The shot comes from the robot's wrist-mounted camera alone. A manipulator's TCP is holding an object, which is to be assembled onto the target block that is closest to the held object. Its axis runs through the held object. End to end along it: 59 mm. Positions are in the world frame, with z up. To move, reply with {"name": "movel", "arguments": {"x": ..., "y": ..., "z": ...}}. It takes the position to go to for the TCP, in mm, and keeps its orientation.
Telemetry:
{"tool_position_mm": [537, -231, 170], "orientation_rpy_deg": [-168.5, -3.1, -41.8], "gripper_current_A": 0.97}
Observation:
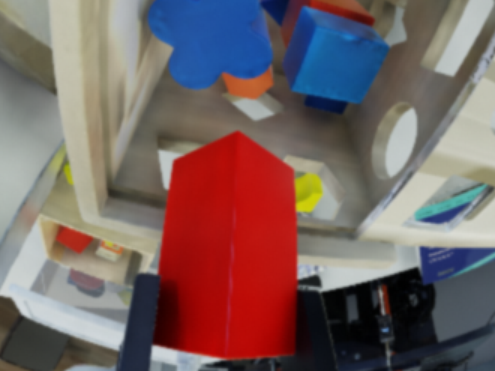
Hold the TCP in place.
{"name": "movel", "arguments": {"x": 537, "y": -231, "z": 170}}
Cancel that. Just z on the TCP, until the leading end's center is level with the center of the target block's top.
{"name": "movel", "arguments": {"x": 537, "y": -231, "z": 103}}
